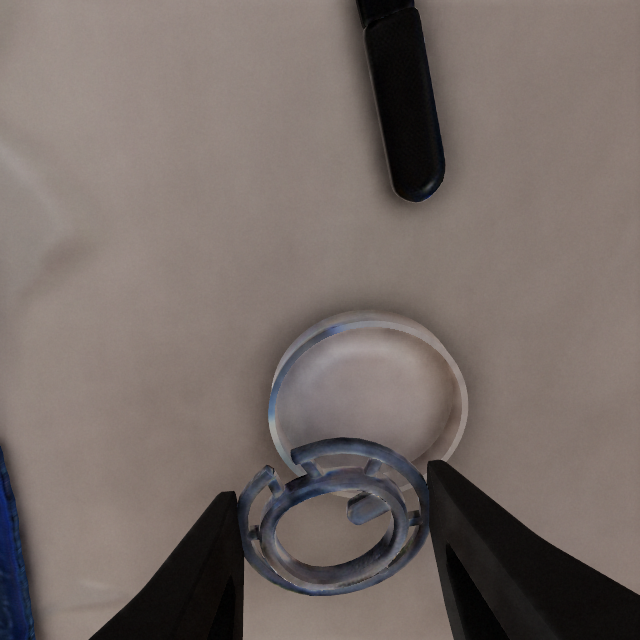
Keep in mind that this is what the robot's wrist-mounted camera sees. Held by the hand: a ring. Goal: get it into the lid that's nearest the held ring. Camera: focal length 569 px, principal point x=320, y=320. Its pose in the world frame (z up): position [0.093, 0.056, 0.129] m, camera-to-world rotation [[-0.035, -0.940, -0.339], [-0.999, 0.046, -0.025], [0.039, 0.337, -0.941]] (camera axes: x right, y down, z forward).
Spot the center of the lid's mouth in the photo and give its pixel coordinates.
x=368, y=414
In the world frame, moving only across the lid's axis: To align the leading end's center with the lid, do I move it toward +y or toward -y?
-y
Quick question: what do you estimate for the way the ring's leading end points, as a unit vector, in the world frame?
[0.11, 0.01, -0.99]
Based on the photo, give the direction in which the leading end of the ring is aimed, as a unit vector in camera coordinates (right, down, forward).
[-0.05, -0.44, 0.90]
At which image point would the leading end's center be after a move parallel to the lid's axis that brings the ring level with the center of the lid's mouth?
x=324, y=442
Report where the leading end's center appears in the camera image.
x=330, y=517
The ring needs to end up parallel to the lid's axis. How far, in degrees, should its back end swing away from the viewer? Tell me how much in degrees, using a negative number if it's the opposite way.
-7
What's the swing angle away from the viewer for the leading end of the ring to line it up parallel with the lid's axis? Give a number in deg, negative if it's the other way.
+7
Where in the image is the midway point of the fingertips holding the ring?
x=332, y=500
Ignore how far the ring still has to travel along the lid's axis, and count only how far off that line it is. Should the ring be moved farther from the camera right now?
No
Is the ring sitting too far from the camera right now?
Yes
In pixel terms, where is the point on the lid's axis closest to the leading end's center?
x=385, y=484
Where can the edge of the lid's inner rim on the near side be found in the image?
x=356, y=327
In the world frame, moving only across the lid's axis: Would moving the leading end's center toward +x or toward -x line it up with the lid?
+x
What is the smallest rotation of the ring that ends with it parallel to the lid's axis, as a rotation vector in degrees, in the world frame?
[-1, 7, 0]
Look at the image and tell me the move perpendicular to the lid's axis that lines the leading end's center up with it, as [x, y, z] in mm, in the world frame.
[7.0, -10.8, 0.0]
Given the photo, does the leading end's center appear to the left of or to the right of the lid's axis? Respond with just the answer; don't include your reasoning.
left
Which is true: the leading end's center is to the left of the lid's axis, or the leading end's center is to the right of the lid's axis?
left
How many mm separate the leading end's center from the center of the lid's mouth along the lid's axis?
27.0 mm
